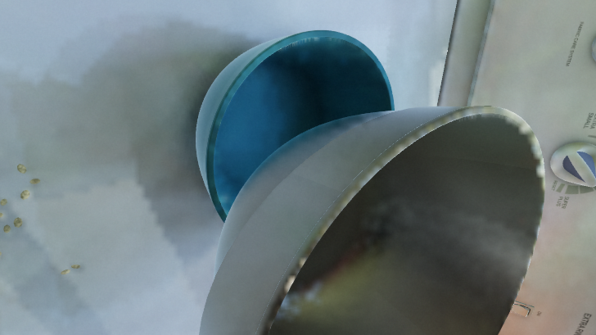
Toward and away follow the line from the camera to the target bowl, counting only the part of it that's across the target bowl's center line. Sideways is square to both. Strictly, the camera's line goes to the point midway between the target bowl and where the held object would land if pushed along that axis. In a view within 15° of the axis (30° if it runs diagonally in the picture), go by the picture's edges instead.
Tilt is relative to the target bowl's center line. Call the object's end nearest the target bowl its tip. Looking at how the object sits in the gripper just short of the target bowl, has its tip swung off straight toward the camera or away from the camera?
Its tip has swung 2° away from the camera.
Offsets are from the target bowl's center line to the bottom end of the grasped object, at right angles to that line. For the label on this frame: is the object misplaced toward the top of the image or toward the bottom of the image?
Bottom
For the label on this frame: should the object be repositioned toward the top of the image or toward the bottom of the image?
Top
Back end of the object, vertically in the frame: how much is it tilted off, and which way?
2°, up
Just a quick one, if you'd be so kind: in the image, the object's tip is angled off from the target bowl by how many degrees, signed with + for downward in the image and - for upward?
+2°
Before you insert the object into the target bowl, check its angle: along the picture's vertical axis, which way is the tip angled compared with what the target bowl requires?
Down
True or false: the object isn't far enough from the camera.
True
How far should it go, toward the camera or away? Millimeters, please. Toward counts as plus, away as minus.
-11.1 mm
